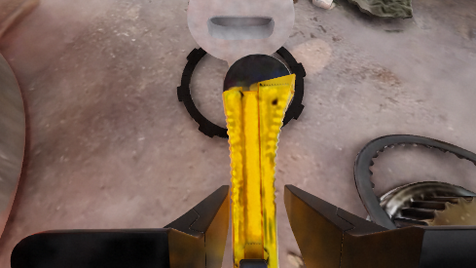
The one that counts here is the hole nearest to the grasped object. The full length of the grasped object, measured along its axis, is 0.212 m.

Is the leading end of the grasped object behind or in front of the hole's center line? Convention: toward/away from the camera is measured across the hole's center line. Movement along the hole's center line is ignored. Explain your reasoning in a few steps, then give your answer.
Leading end at [256, 56], hole at [240, 28]
Gap along the axis ≈ 20.8 mm
Pushed straight in, it lands at [255, 30]
Its miss has a component of 2.5 px away from the viewer
Scale that way ≈ 1.26 px/mm
Offset = 2.5 / 1.26 = 2.0 mm
=> Behind
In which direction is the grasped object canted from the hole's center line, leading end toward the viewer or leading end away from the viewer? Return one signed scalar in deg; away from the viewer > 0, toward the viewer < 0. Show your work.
If it were straight, the grasped object would be seen about 50° from end-on
It's seen about 60° from end-on
Its rear end leans 60 - 50 = 10° away from the viewer, so its leading end points toward the viewer
=> -10
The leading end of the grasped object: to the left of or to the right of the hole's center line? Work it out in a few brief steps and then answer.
Leading end at [256, 56], hole at [240, 28]
Gap along the axis ≈ 20.8 mm
Pushed straight in, it lands at [255, 30]
Its miss has a component of 15.2 px to the right
Scale that way ≈ 1.52 px/mm
Offset = 15.2 / 1.52 = 10.0 mm
=> Right
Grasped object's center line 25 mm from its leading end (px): [257, 94]
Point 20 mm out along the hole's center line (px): [240, 53]
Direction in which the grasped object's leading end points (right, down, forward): [-0.01, -0.99, 0.16]
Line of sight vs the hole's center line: 42°
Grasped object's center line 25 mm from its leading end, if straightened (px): [257, 91]
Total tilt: 10°
